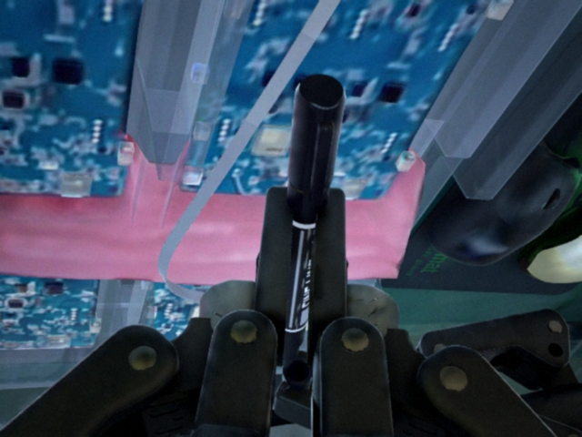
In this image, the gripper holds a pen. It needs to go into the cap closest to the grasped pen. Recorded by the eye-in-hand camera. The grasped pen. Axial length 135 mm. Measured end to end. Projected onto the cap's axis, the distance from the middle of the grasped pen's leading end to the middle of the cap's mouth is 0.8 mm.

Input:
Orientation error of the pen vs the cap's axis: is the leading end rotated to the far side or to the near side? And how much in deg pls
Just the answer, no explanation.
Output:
0°
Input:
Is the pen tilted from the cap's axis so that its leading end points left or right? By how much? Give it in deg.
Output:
0°
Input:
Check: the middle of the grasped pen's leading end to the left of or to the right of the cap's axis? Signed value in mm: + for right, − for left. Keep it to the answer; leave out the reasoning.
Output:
-5
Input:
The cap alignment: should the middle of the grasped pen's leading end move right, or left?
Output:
Right
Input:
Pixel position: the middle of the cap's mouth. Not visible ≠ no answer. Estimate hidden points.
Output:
(297, 370)
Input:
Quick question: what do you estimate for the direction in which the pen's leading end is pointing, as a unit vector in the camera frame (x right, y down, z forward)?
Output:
[-0.06, 0.58, 0.81]
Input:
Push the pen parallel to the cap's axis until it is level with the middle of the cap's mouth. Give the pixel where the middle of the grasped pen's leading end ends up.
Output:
(285, 368)
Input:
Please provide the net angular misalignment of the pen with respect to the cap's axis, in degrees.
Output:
0
